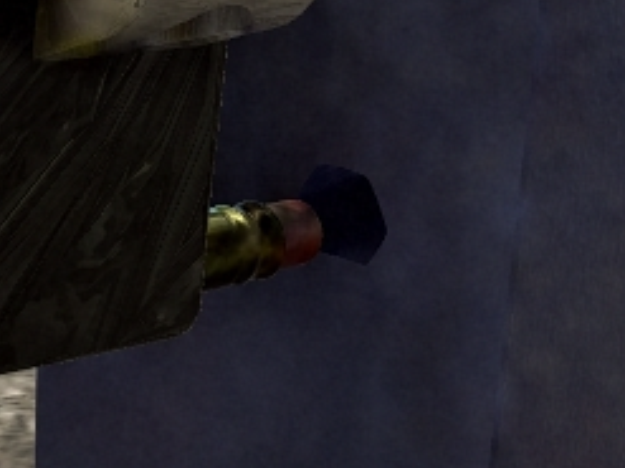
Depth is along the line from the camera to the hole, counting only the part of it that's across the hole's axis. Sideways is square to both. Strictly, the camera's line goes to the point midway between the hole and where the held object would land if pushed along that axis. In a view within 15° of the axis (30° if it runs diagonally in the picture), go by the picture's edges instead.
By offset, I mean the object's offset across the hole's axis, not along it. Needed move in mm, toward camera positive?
1.6 mm
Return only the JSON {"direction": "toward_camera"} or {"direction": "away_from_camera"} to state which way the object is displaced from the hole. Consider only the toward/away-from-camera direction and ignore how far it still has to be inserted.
{"direction": "away_from_camera"}
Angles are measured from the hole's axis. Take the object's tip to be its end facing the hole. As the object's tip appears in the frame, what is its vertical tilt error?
Tip tilted down
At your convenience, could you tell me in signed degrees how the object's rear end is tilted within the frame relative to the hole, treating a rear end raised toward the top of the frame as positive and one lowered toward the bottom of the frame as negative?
+9°
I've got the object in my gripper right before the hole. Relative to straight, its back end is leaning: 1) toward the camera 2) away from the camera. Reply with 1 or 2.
2
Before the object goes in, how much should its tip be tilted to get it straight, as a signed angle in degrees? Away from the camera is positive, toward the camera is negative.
+6°
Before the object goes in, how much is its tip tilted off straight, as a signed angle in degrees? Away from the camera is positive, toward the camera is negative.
-6°
